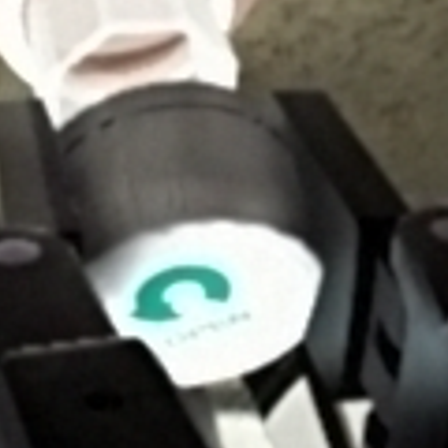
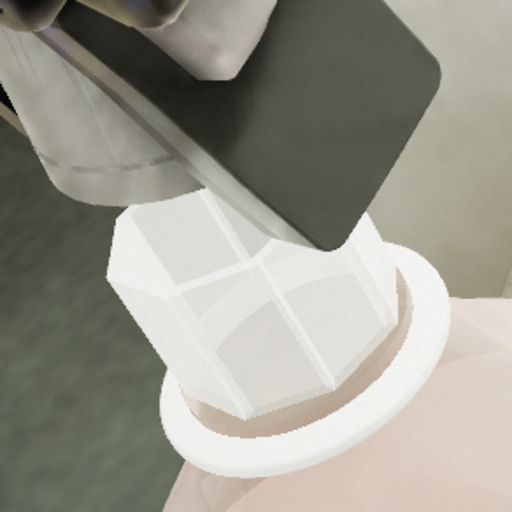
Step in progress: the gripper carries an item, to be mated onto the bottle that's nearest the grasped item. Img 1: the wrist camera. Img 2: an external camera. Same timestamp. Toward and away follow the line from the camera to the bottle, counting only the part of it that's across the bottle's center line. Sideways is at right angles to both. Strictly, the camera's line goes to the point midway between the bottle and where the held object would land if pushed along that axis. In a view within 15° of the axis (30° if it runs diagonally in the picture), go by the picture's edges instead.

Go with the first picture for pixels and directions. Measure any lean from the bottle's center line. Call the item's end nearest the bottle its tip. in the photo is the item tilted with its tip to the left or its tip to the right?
right
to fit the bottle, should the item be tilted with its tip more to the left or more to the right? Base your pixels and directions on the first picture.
left
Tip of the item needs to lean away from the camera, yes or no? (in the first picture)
Yes
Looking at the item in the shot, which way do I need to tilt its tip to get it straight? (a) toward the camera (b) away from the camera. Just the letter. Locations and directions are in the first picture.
b
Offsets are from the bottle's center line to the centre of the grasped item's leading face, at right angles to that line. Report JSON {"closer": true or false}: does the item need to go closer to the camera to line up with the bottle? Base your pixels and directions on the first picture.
{"closer": true}
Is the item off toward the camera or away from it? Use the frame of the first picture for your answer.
away
